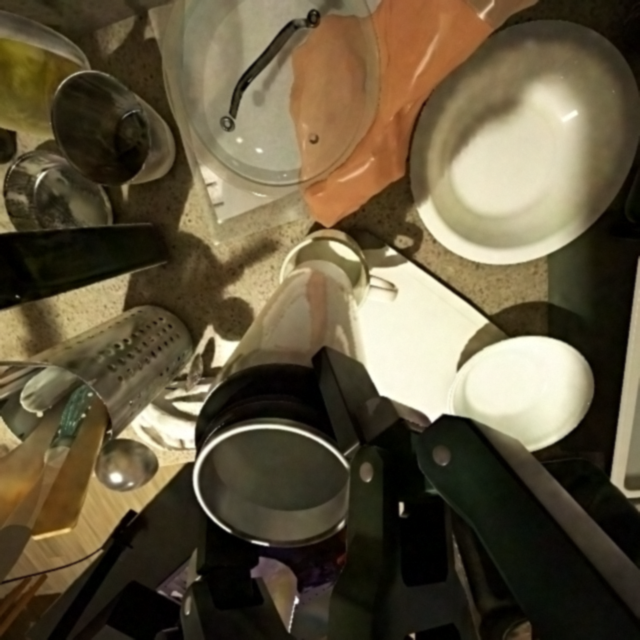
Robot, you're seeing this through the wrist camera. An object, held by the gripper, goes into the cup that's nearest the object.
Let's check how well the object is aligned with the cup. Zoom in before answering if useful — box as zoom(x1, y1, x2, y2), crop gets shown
zoom(190, 130, 570, 510)
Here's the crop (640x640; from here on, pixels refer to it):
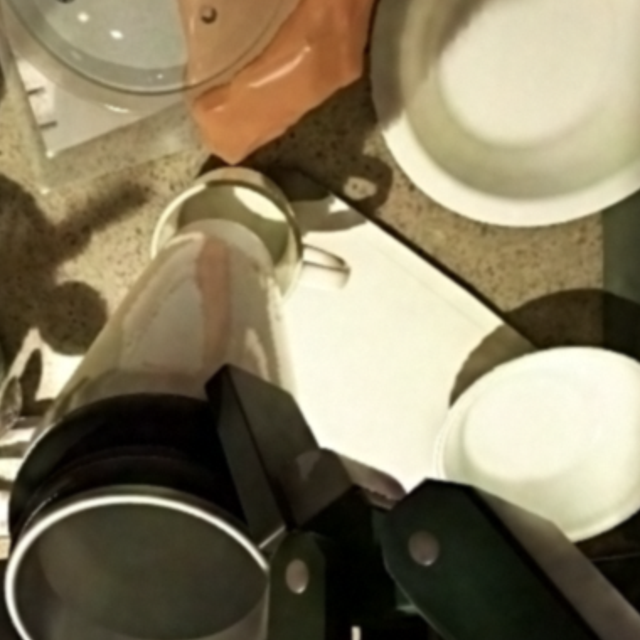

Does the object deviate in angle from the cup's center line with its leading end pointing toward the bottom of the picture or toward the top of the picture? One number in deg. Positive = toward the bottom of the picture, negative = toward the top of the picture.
-1.1

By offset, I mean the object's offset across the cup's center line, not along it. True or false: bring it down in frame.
False

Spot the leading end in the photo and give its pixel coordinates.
x=214, y=278

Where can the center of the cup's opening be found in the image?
x=226, y=257

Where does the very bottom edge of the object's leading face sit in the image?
x=214, y=334

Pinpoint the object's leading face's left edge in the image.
x=155, y=278

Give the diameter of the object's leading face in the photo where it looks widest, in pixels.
120 px

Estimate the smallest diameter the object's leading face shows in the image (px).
115 px

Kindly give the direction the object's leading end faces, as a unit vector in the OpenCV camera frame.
[0.05, -0.36, 0.93]

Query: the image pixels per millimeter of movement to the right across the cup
1.6

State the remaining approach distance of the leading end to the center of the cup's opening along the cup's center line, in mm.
Can't tell exactly from nearly end-on: roughly 0 to 32 mm. A side view would help.

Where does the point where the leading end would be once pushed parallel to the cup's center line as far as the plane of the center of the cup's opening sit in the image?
x=217, y=269
